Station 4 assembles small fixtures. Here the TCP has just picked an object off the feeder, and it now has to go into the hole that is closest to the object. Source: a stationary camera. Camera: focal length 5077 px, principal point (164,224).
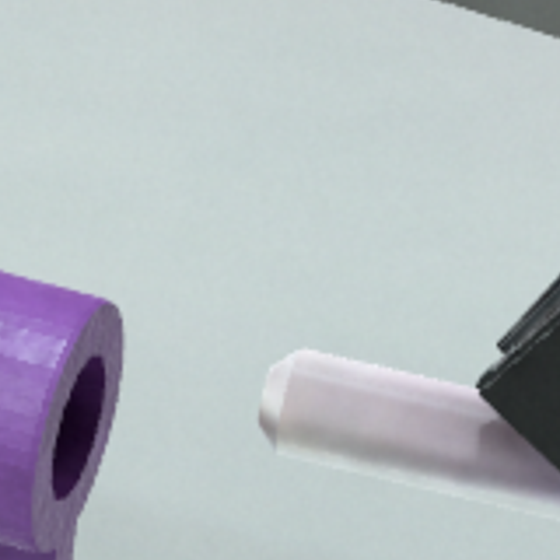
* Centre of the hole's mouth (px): (78,427)
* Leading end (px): (266,395)
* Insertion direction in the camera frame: [-0.94, -0.24, 0.25]
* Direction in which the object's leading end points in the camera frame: [-0.96, -0.22, 0.16]
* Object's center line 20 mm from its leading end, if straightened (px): (501,458)
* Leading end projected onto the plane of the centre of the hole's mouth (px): (117,355)
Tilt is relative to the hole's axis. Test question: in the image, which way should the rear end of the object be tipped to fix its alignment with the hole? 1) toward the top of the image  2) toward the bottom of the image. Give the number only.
2
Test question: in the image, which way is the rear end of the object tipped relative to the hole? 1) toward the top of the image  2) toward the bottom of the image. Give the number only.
1
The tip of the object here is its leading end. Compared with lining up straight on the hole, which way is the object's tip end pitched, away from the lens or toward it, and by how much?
Toward the lens, 5.3°
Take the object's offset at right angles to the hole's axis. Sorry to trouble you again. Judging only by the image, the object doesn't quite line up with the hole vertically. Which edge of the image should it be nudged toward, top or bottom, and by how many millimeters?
Bottom, 6.5 mm
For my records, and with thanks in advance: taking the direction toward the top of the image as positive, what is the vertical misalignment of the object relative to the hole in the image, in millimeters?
+6.5 mm
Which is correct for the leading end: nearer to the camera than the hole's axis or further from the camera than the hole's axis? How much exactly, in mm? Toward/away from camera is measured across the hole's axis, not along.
Further, 6.1 mm
